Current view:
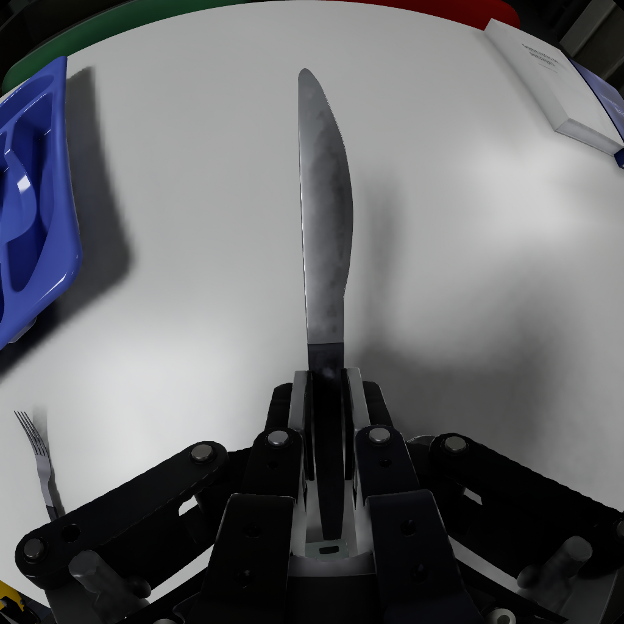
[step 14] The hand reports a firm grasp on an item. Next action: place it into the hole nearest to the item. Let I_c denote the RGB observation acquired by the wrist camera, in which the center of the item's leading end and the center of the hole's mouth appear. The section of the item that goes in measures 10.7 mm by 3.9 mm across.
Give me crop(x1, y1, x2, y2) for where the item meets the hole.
crop(290, 480, 390, 580)
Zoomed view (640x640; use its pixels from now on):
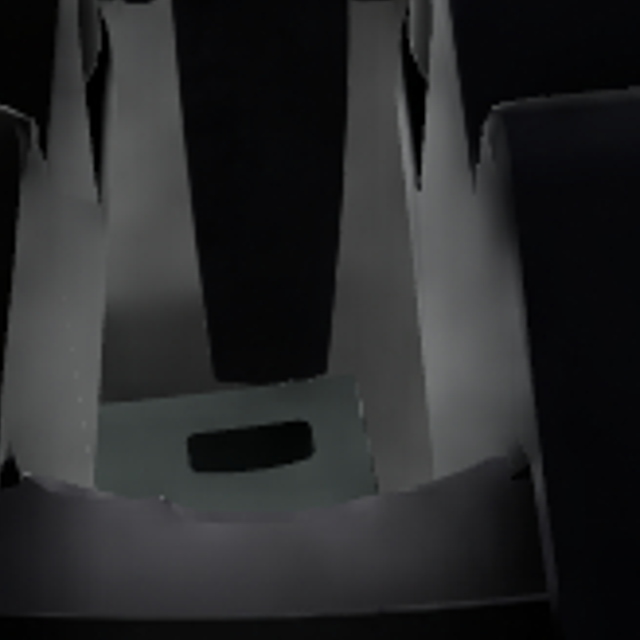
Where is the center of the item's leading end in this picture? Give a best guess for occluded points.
[270, 374]
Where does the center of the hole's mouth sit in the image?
[251, 448]
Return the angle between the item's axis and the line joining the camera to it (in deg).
36
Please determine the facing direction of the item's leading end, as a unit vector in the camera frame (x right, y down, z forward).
[0.05, 0.98, 0.18]
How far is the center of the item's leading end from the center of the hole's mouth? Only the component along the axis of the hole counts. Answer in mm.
25.5 mm
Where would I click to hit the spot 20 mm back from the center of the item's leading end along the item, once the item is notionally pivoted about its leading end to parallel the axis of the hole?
[267, 267]
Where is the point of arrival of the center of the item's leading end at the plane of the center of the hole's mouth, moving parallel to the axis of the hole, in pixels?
[273, 483]
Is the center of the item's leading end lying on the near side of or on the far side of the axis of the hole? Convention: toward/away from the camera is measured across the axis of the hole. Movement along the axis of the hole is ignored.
Near side
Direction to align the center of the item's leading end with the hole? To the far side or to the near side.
Far side
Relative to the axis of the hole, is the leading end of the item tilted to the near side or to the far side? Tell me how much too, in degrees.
9° to the near side
